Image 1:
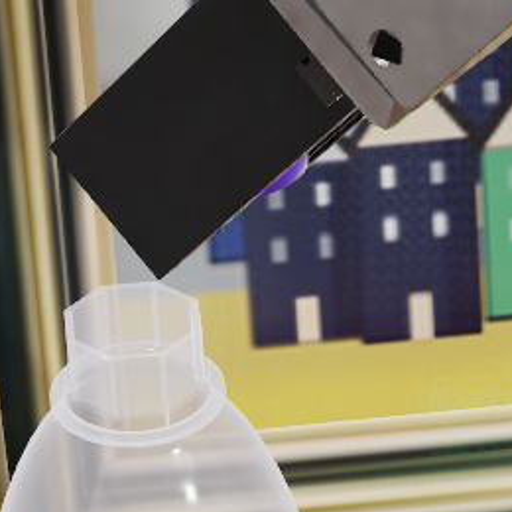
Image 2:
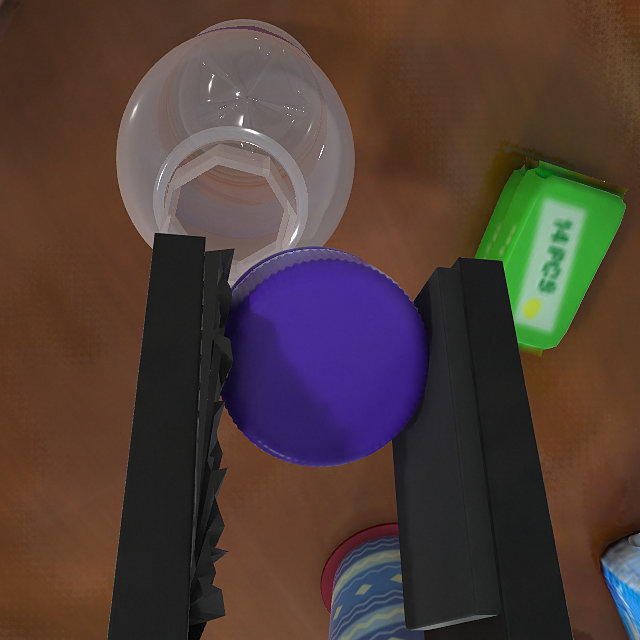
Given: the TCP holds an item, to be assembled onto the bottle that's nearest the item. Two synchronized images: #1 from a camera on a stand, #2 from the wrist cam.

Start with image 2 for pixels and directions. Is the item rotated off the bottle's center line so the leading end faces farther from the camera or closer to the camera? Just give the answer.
Farther
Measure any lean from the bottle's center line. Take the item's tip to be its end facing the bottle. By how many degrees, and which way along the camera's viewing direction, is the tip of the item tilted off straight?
10° away from the camera
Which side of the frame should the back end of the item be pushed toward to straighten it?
Left
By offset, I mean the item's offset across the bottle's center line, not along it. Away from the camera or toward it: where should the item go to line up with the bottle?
Toward it
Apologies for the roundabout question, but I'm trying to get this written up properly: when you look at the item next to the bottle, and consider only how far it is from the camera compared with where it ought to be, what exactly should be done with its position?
Move it closer to the camera
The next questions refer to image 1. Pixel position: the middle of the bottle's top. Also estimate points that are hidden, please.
(132, 320)
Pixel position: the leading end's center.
(221, 173)
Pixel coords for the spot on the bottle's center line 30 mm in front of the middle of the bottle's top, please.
(121, 170)
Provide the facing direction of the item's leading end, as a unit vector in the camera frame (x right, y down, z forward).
[0.15, 0.90, 0.40]
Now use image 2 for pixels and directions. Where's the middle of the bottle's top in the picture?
(227, 225)
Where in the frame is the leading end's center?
(308, 340)
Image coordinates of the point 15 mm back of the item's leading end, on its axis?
(326, 366)
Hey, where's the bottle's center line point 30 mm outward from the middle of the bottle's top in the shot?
(219, 281)
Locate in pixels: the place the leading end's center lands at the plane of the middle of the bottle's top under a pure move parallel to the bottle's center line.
(300, 287)
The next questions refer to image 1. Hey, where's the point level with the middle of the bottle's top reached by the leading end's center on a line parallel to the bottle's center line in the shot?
(227, 294)
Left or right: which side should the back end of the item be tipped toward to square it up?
Right
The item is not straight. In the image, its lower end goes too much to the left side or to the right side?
right
